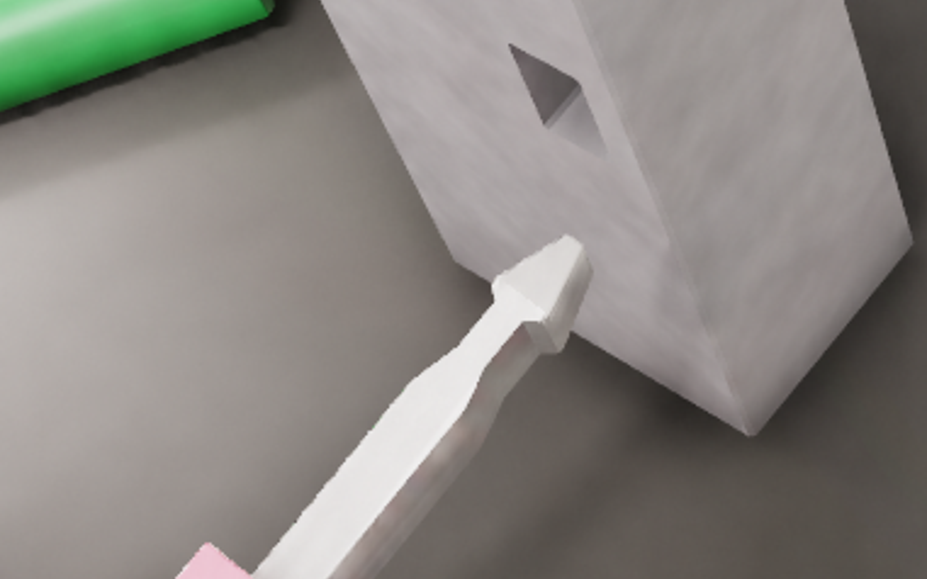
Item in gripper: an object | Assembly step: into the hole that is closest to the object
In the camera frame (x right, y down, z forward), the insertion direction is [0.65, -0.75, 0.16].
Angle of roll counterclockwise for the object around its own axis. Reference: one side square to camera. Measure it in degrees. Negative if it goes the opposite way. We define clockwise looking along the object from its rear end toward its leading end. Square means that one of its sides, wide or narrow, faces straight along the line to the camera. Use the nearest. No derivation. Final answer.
16
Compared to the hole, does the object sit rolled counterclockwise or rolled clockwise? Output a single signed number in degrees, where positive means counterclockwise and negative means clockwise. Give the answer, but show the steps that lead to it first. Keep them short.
Across its leading end, its midline runs from [568, 241] to [594, 261]
Matched to the hole, that would run from [569, 242] to [593, 259]
So it's rolled about 15° clockwise
Answer: -15
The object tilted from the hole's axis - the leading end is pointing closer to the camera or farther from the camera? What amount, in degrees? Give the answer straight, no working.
closer, 9°
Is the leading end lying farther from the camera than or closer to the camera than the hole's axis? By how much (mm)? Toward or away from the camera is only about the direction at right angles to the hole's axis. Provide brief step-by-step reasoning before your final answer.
Leading end at [581, 251], hole at [561, 104]
Gap along the axis ≈ 9.4 mm
Pushed straight in, it lands at [656, 161]
Its miss has a component of 17.7 px closer to the camera
Scale that way ≈ 4.14 px/mm
Offset = 17.7 / 4.14 = 4.3 mm
Answer: closer, 4.3 mm
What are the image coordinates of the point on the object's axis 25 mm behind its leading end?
[373, 503]
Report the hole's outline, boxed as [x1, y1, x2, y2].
[506, 41, 614, 166]
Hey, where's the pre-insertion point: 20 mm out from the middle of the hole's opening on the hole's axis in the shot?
[400, 293]
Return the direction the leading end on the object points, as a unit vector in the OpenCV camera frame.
[0.64, -0.77, 0.01]
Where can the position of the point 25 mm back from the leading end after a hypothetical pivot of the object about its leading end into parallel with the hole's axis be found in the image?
[374, 496]
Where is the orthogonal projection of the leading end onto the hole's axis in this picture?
[486, 192]
